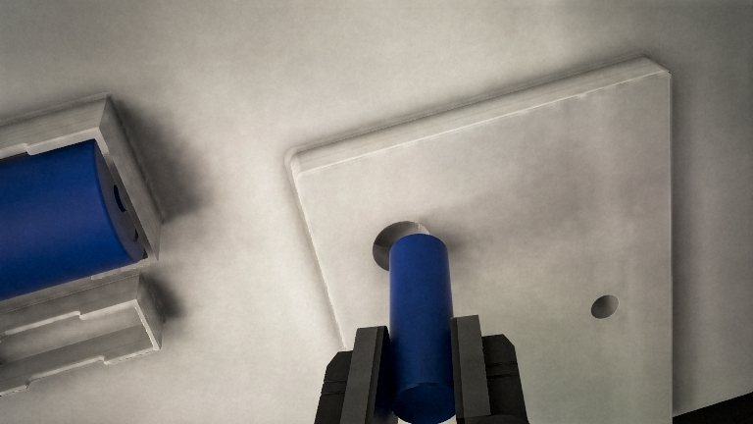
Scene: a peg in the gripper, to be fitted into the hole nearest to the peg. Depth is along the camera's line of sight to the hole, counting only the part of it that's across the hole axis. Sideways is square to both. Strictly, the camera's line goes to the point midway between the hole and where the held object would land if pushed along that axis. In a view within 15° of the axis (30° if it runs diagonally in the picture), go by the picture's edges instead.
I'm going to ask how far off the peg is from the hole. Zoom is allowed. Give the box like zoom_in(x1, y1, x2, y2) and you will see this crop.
zoom_in(280, 114, 590, 424)
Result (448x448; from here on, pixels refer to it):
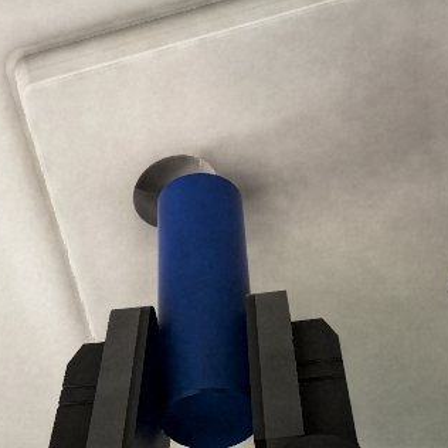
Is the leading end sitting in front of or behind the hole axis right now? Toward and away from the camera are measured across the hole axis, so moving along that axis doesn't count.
In front
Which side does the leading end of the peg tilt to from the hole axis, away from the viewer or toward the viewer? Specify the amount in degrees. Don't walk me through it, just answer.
6° toward
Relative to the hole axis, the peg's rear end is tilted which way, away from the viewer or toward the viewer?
Away
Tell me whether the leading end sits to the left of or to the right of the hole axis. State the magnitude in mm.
3.4 mm right
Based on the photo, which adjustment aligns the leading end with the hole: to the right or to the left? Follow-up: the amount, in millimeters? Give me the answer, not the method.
3.4 mm left
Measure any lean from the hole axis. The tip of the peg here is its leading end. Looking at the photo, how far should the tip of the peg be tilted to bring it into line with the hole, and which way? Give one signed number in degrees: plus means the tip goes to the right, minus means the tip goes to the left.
-15°
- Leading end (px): (199, 202)
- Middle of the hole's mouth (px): (176, 193)
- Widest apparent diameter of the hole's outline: 86 px
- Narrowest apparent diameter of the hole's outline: 71 px
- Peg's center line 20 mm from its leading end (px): (203, 281)
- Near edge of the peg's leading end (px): (185, 173)
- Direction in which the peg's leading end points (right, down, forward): [0.01, -0.65, 0.76]
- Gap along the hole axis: 7.3 mm
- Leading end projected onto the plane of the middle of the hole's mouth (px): (190, 182)
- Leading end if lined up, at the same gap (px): (185, 213)
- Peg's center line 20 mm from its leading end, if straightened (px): (228, 264)
